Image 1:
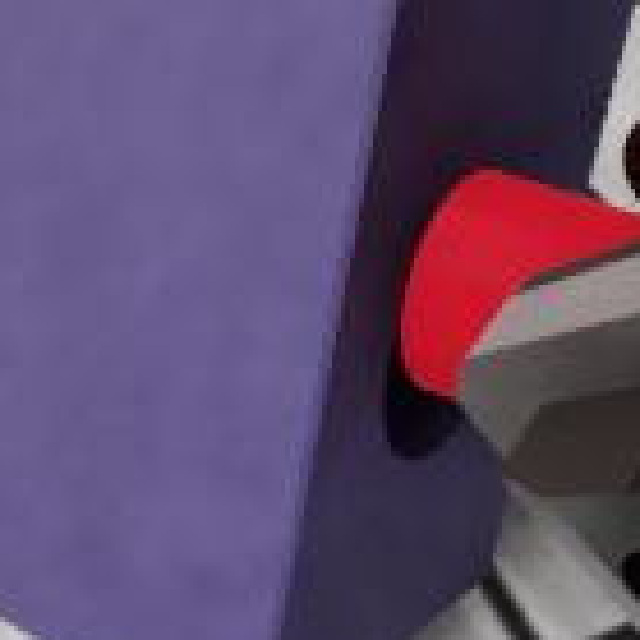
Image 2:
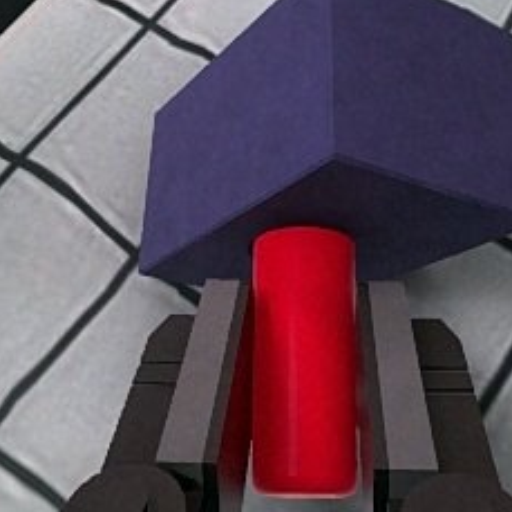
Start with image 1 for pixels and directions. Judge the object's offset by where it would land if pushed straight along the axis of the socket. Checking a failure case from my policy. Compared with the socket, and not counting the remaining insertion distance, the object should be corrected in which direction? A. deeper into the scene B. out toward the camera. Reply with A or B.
A
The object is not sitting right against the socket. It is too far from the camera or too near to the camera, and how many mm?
Too near to the camera, by 5 mm.
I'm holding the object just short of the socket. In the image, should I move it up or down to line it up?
down
